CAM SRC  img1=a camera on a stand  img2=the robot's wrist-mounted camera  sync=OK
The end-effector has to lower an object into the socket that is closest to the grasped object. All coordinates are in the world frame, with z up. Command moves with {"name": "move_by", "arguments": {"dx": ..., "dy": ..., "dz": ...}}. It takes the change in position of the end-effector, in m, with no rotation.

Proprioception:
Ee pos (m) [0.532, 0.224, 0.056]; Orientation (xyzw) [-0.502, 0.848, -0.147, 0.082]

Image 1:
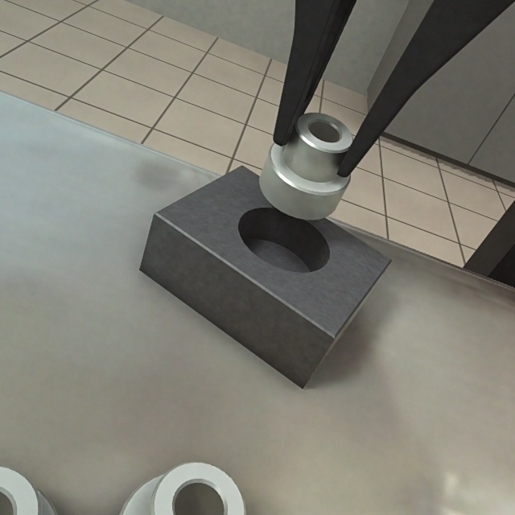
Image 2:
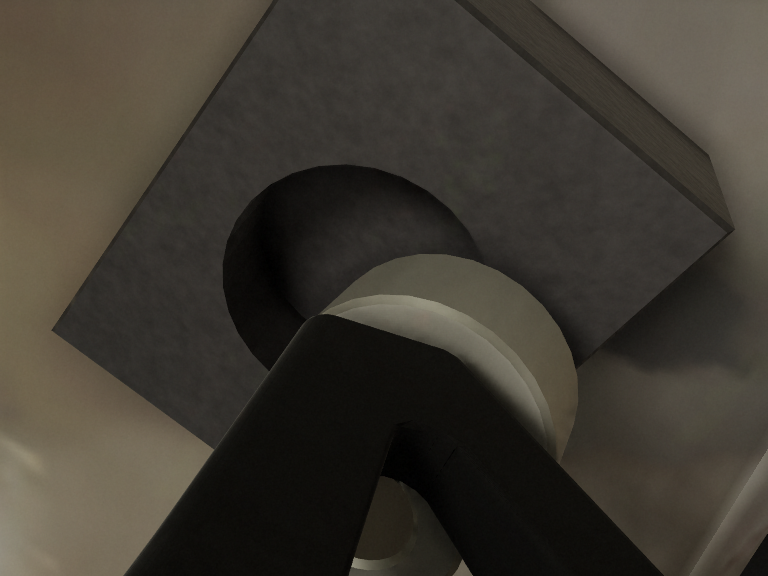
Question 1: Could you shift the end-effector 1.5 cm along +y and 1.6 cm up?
{"name": "move_by", "arguments": {"dx": 0.000, "dy": 0.015, "dz": 0.016}}
